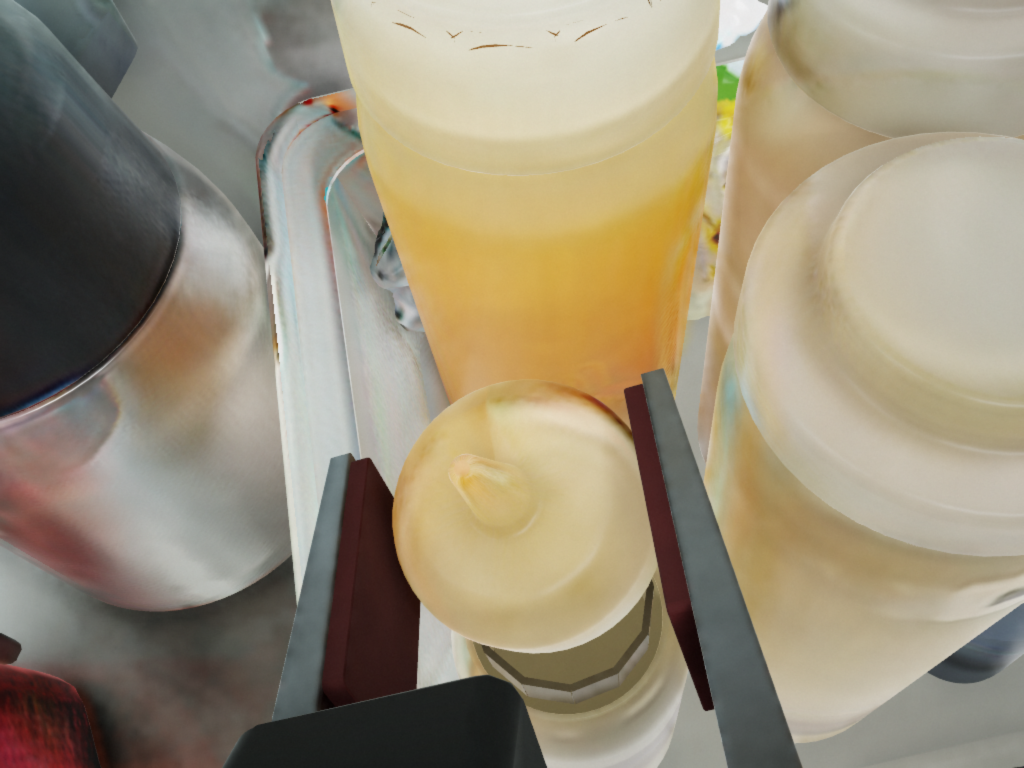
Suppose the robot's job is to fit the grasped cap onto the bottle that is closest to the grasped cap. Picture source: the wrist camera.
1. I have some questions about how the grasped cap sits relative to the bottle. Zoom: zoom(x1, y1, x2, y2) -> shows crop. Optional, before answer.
zoom(370, 270, 840, 740)
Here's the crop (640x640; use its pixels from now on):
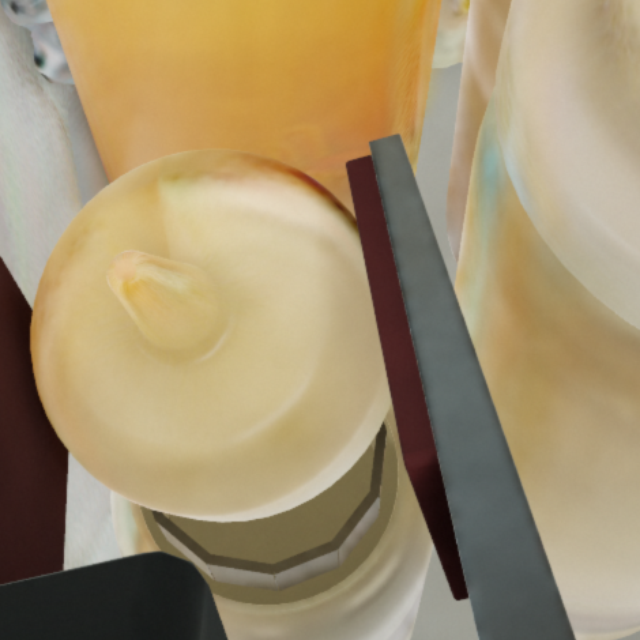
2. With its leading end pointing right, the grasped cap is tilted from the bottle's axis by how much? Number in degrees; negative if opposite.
11
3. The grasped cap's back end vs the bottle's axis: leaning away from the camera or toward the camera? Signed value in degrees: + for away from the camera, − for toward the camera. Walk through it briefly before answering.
Leading end at (229, 342)
30 mm back along its center line: (159, 294)
If it were straight, that would be at (202, 244)
The difference has a component of 33.9 px toward the camera
At about 9.0 px/mm, that's 33.9 / 9.0 = 3.8 mm
Its back end leans asin(3.8 / 30) = 7° that way, so its leading end points away from the camera
Final answer: -7
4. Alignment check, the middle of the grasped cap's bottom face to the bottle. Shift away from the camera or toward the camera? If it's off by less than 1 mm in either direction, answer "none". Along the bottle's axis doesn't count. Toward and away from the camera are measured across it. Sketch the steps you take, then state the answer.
Leading end at (229, 342), bottle at (259, 443)
Gap along the axis ≈ 35.0 mm
Pushed straight on, it lands at (251, 424)
Its miss has a component of 21.1 px away from the camera
Scale that way ≈ 6.77 px/mm
Offset = 21.1 / 6.77 = 3.1 mm
Final answer: Toward
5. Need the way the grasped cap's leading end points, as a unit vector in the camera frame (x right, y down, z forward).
[0.26, 0.30, 0.92]
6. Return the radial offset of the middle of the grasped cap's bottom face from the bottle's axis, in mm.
3.1
